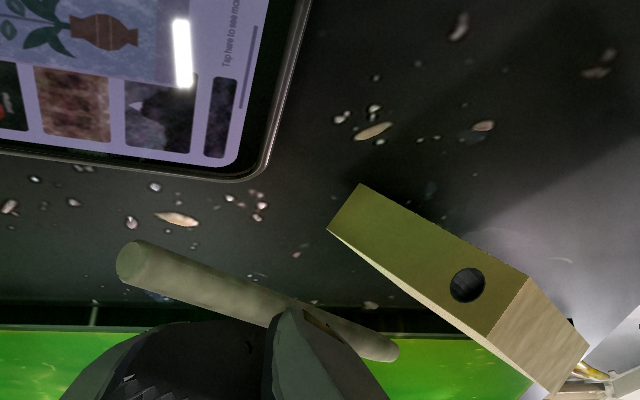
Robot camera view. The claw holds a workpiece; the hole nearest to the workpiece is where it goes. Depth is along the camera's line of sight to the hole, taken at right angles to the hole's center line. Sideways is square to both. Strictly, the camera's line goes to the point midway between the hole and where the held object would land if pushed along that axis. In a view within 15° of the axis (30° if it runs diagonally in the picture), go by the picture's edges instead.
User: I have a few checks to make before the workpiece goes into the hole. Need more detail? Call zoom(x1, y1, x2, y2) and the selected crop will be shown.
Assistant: zoom(320, 150, 570, 400)
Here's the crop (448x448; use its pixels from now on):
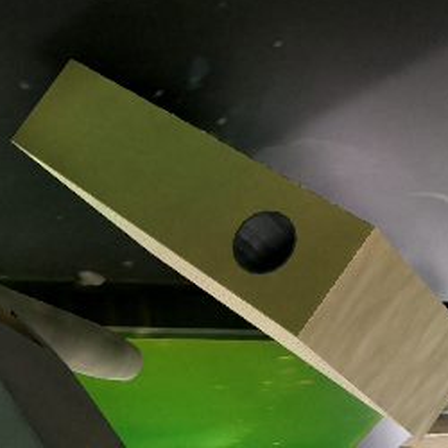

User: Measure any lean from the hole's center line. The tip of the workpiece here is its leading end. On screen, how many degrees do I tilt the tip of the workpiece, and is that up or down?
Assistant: 6°, down

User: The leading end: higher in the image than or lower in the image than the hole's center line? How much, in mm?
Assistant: 21.7 mm lower

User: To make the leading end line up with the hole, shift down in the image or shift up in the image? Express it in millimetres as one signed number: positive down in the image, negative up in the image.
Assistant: -21.7

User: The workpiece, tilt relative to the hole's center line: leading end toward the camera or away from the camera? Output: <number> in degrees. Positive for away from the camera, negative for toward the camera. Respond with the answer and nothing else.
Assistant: 7

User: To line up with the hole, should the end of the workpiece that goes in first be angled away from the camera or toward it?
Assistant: toward
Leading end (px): x=134, y=364
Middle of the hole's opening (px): x=263, y=242
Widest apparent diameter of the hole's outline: 63 px
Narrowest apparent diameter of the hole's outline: 54 px
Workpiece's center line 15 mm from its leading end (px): x=68, y=341
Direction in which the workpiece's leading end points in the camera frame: [0.57, 0.35, 0.75]
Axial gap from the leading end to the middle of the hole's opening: 11.1 mm
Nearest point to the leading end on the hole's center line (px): x=225, y=206
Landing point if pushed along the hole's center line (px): x=177, y=392
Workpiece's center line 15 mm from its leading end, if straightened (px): x=66, y=320
